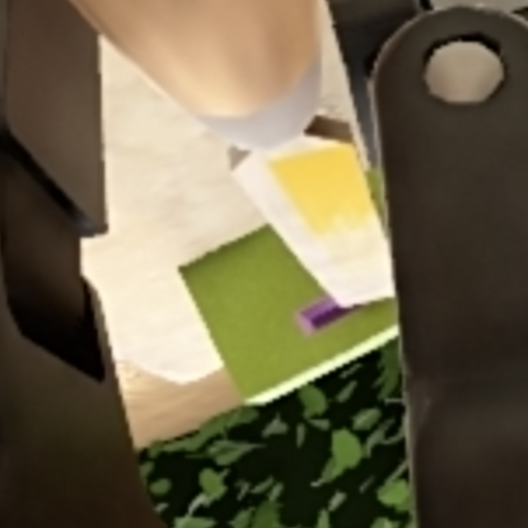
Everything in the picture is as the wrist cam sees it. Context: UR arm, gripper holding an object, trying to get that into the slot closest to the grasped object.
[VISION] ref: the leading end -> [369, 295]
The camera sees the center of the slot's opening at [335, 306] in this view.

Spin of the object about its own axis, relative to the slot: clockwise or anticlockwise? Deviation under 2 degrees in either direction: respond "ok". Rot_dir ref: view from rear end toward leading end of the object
Clockwise
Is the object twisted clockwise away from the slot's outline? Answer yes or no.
Yes
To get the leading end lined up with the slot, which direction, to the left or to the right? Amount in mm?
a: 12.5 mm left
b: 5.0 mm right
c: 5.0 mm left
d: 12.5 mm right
a
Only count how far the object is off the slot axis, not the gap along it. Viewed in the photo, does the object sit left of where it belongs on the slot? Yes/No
No
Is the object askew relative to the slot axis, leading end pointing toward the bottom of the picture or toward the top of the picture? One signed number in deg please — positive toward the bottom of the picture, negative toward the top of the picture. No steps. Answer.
1
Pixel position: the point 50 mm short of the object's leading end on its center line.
[356, 270]
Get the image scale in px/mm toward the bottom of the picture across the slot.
2.6
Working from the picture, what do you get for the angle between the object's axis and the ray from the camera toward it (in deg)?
10 degrees
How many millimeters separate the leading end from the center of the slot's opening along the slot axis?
Hard to tell when looking along the axis: roughly 0 to 29 mm. A look from the side would help.
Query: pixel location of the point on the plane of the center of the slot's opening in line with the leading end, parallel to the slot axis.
[369, 295]
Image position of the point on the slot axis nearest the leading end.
[335, 306]
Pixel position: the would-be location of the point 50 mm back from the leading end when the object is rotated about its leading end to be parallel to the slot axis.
[359, 274]
